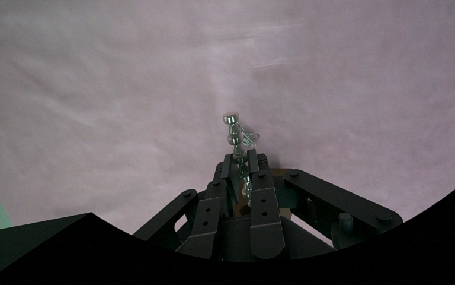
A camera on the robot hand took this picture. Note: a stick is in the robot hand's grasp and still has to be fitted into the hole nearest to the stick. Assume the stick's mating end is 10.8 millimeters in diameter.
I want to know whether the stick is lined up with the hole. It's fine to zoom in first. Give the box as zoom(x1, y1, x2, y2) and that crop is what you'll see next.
zoom(210, 150, 310, 250)
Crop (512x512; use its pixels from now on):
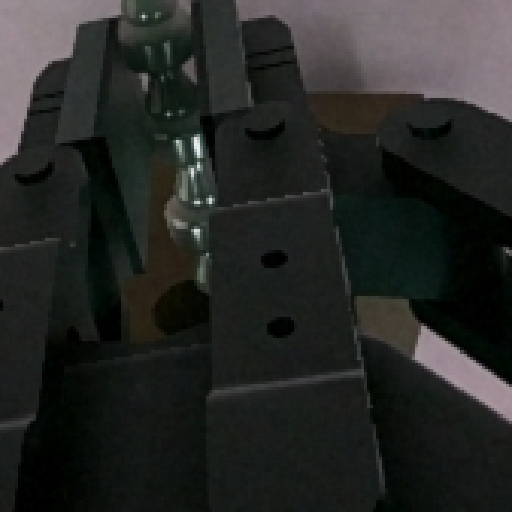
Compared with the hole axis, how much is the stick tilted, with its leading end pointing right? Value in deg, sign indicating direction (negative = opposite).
-0.3
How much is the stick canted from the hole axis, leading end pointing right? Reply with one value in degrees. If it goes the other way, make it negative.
-0.3
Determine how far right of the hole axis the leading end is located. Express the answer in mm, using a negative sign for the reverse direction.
+6
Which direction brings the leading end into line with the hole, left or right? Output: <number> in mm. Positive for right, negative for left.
-6
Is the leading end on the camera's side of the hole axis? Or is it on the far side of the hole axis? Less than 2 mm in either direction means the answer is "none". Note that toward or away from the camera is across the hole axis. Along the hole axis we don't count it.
none
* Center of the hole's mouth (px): x=192, y=307
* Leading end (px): x=221, y=281
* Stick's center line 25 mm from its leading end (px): x=187, y=155
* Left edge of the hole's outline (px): x=152, y=318
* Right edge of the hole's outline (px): x=233, y=295
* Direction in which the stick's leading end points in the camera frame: [0.26, 0.89, 0.37]
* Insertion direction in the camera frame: [0.26, 0.89, 0.38]
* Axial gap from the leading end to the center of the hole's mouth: 3 mm
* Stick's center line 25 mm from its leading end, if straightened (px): x=186, y=156
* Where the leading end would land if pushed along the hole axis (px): x=224, y=294
